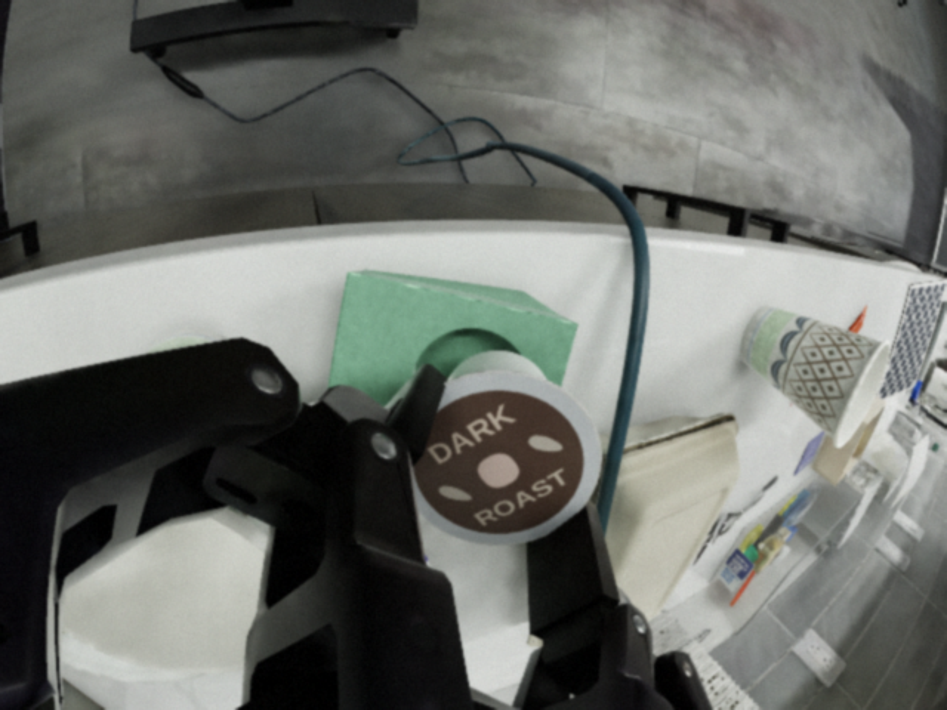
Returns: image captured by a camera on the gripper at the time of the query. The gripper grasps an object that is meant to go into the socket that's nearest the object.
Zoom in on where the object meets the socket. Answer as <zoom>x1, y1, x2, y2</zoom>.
<zoom>390, 270, 690, 570</zoom>
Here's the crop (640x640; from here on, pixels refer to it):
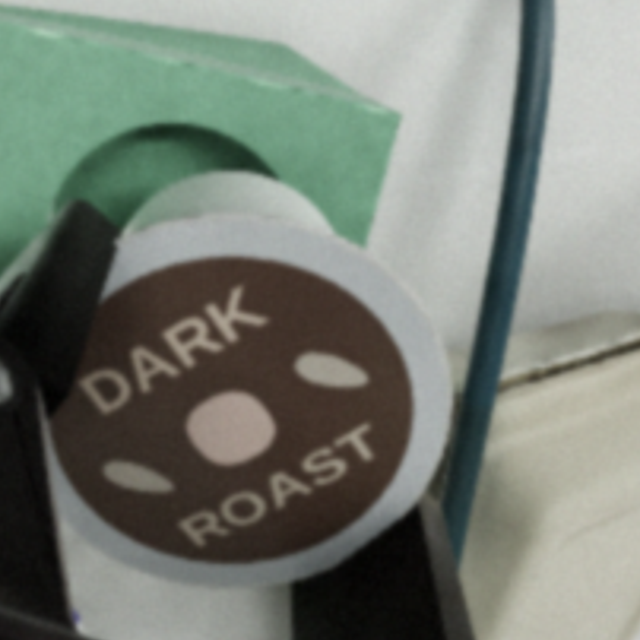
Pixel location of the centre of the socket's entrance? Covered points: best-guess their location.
[171, 247]
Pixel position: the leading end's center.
[228, 280]
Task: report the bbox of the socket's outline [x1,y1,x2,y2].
[46, 123, 297, 362]
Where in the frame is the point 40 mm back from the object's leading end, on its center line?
[229, 409]
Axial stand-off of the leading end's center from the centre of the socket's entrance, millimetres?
10 mm
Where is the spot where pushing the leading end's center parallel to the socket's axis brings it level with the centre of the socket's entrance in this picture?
[223, 262]
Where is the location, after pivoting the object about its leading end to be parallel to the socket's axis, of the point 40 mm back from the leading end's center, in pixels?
[260, 385]
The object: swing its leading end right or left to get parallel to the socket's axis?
left
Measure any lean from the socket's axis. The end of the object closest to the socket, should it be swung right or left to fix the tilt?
It should be swung left.
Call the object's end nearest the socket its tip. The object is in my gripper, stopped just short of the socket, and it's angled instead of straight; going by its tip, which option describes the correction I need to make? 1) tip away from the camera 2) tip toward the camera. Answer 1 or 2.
1
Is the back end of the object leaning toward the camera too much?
No
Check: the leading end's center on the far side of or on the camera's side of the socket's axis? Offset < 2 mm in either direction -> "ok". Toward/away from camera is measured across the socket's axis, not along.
far side
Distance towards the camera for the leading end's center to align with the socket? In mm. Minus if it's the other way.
4
